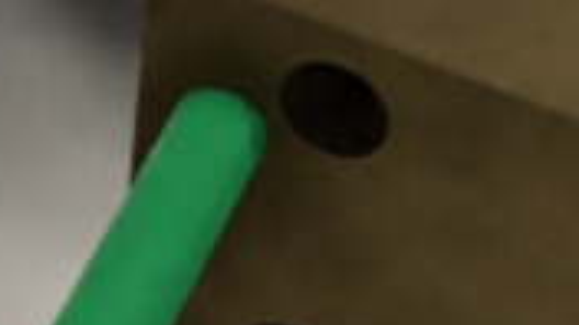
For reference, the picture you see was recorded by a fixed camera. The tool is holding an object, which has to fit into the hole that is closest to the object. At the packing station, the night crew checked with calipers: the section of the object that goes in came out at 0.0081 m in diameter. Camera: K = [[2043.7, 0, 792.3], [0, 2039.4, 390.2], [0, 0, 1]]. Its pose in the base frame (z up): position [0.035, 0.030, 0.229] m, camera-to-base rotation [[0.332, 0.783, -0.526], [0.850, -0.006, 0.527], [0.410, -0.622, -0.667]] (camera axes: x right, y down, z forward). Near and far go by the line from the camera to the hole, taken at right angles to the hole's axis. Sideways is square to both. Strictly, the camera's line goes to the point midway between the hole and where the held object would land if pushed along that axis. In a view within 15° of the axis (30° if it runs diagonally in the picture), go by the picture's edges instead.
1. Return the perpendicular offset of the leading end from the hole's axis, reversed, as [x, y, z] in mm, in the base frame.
[4.5, 6.6, 4.4]
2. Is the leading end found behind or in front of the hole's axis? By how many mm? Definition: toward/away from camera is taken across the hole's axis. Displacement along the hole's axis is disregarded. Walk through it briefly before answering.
Leading end at (221, 127), hole at (334, 110)
Gap along the axis ≈ 3.4 mm
Pushed straight in, it lands at (237, 105)
Its miss has a component of 50.6 px away from the viewer
Scale that way ≈ 8.51 px/mm
Offset = 50.6 / 8.51 = 5.9 mm
=> behind, 5.9 mm
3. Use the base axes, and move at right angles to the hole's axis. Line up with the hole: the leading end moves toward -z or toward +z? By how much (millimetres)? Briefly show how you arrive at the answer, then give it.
Move to the right ≈ 6.9 mm, along [0.55, 0.81, -0.20]
Move away from the viewer ≈ -5.9 mm, along [-0.11, -0.17, -0.98]
z: 6.9 × -0.2 + -5.9 × -0.98 = 4.4 mm
=> +z, 4.4 mm
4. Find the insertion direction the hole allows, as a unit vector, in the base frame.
[-0.83, 0.56, 0.00]
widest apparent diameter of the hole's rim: 119 px
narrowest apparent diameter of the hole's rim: 84 px
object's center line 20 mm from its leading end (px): (140, 279)
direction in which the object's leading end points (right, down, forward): [0.12, -0.70, 0.71]
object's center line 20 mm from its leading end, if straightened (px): (118, 267)
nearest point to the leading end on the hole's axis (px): (319, 132)
